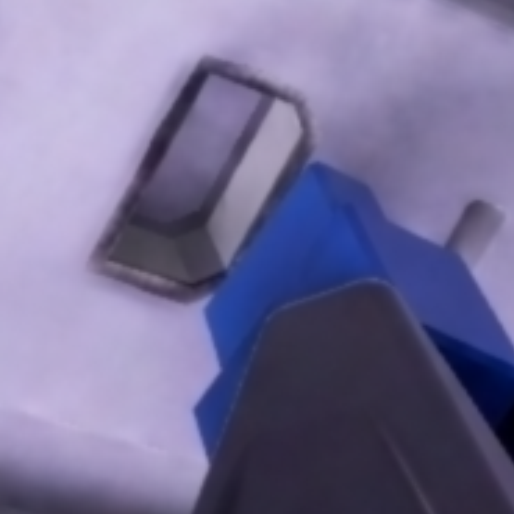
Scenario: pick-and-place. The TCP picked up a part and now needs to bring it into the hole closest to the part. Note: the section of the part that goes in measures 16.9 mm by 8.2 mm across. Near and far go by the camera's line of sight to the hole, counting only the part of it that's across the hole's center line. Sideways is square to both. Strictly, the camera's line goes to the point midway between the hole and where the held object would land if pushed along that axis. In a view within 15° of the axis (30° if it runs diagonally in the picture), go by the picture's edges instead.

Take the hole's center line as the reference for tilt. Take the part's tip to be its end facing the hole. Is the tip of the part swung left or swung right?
It's swung right.

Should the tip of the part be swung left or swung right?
It should be swung left.

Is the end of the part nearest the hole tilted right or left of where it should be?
right

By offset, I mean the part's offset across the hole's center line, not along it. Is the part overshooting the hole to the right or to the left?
right

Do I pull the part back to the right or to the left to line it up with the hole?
left

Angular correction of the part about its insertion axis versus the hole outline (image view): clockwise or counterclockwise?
counterclockwise

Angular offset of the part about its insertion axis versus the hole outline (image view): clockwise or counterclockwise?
clockwise

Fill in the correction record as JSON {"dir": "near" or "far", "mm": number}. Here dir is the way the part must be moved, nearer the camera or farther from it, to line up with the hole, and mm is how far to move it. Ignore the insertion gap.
{"dir": "near", "mm": 2.6}
